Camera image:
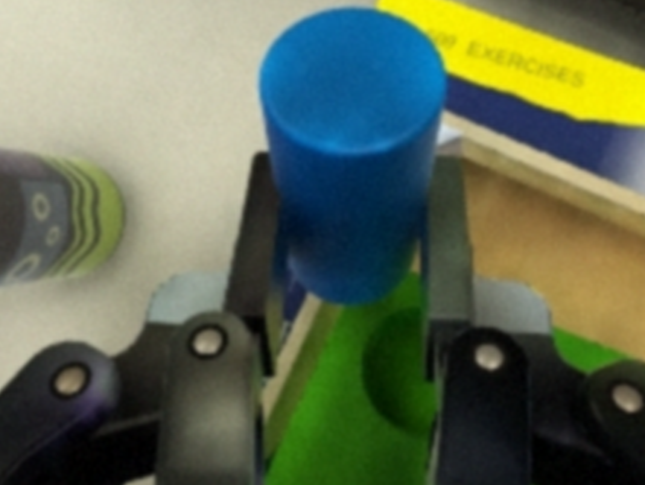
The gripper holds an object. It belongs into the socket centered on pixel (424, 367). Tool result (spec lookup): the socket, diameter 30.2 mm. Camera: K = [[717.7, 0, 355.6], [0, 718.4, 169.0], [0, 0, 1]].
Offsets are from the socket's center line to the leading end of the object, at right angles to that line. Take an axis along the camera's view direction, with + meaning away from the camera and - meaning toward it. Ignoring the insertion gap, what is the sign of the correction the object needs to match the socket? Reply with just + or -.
-

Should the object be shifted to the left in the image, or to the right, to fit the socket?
It should be shifted to the right.

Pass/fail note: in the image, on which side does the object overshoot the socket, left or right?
Left
